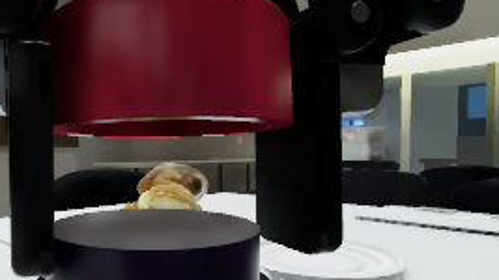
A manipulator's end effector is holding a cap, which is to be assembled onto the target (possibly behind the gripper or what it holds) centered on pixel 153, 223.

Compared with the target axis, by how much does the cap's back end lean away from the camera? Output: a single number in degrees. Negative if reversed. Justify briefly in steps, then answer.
Leading end at (166, 130)
20 mm back along its center line: (164, 36)
If it were straight, that would be at (166, 35)
The difference has a component of 0.7 px away from the camera
At about 1.41 px/mm, that's 0.7 / 1.41 = 0.5 mm
Its back end leans asin(0.5 / 20) = 1° that way, so its leading end points toward the camera
Final answer: 1

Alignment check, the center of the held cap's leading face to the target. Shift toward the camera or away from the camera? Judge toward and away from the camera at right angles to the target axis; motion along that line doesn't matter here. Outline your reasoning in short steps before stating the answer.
Leading end at (166, 130), target at (153, 223)
Gap along the axis ≈ 19.1 mm
Pushed straight on, it lands at (166, 220)
Its miss has a component of 3.3 px away from the camera
Scale that way ≈ 0.88 px/mm
Offset = 3.3 / 0.88 = 3.8 mm
Final answer: toward

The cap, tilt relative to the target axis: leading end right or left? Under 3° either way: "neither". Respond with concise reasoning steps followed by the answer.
Leading end at (166, 130)
20 mm back along its center line: (164, 36)
If it were straight, that would be at (166, 35)
The difference has a component of 1.6 px left
At about 4.73 px/mm, that's 1.6 / 4.73 = 0.3 mm
Its back end leans asin(0.3 / 20) = 1° that way, so its leading end points right
Final answer: neither

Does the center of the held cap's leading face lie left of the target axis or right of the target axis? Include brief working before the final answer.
Leading end at (166, 130), target at (153, 223)
Gap along the axis ≈ 19.1 mm
Pushed straight on, it lands at (166, 220)
Its miss has a component of 13.3 px right
Scale that way ≈ 4.81 px/mm
Offset = 13.3 / 4.81 = 2.8 mm
Final answer: right
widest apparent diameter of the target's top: 213 px
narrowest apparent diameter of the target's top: 42 px
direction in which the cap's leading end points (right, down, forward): [0.02, 1.00, -0.01]
